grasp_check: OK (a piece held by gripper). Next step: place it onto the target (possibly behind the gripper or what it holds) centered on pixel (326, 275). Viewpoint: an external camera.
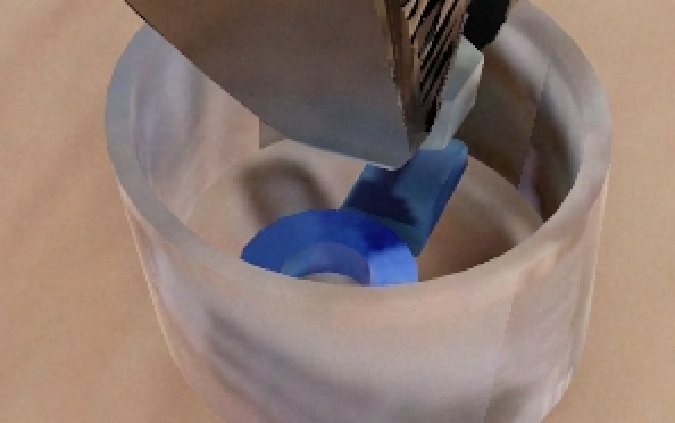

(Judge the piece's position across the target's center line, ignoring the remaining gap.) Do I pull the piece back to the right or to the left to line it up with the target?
left
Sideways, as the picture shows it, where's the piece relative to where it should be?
Too far right
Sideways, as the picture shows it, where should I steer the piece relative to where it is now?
Further left
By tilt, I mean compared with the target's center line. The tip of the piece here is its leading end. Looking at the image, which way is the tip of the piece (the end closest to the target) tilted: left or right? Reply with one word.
left
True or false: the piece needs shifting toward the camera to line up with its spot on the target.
True
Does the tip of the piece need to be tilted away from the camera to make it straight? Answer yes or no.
yes
